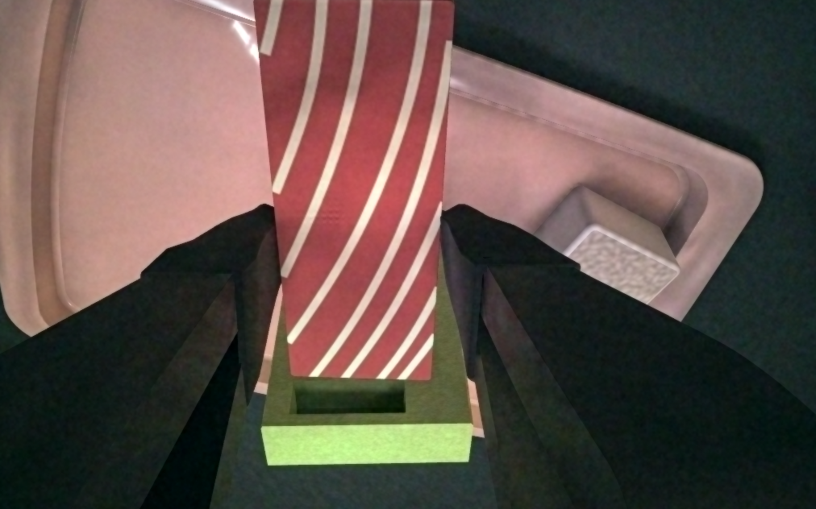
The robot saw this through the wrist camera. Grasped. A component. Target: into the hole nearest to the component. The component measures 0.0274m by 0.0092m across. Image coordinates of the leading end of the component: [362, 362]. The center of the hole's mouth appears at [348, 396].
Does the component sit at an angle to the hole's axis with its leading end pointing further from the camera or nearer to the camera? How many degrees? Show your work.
Leading end at [362, 362]
50 mm back along its center line: [359, 136]
If it were straight, that would be at [355, 145]
The difference has a component of 9.4 px further from the camera
At about 3.22 px/mm, that's 9.4 / 3.22 = 2.9 mm
Its tail end leans asin(2.9 / 50) = 3° that way, so its leading end points nearer to the camera
Answer: Nearer, 3°
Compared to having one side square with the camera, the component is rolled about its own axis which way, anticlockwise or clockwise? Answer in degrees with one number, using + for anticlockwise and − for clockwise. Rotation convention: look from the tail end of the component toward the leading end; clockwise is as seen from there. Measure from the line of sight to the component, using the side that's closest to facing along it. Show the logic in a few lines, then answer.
Across its leading end, its midline runs from [294, 361] to [430, 364]
Square to the camera, that would run from [293, 364] to [430, 361]
So it's rolled about 3° clockwise
Answer: -3
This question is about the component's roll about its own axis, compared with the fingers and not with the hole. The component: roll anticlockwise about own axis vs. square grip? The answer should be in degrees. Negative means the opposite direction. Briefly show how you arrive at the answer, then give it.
Across its leading end, its midline runs from [294, 361] to [430, 364]
Square in the fingers, that would run from [293, 363] to [430, 362]
So it's rolled about 2° clockwise
Answer: -2
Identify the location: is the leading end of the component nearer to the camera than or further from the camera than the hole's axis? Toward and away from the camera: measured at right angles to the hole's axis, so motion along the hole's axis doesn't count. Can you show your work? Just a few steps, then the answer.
Leading end at [362, 362], hole at [348, 396]
Gap along the axis ≈ 33.5 mm
Pushed straight in, it lands at [365, 460]
Its miss has a component of 64.5 px nearer to the camera
Scale that way ≈ 3.41 px/mm
Offset = 64.5 / 3.41 = 18.9 mm
Answer: Nearer
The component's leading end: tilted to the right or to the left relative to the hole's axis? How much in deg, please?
Left, 1°
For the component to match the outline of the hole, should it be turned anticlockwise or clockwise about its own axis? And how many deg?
Anticlockwise, 2°
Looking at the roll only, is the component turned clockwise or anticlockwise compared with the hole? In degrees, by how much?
Clockwise, 2°
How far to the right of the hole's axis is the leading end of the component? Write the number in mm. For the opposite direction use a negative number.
+3.4
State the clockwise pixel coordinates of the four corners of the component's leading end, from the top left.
[296, 345], [429, 348], [431, 380], [290, 378]
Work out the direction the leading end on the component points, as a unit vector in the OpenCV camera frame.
[-0.03, 0.81, 0.58]
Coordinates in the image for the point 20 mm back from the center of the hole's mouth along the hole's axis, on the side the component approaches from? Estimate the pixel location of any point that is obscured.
[345, 341]
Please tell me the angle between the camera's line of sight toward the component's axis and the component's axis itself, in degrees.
45°
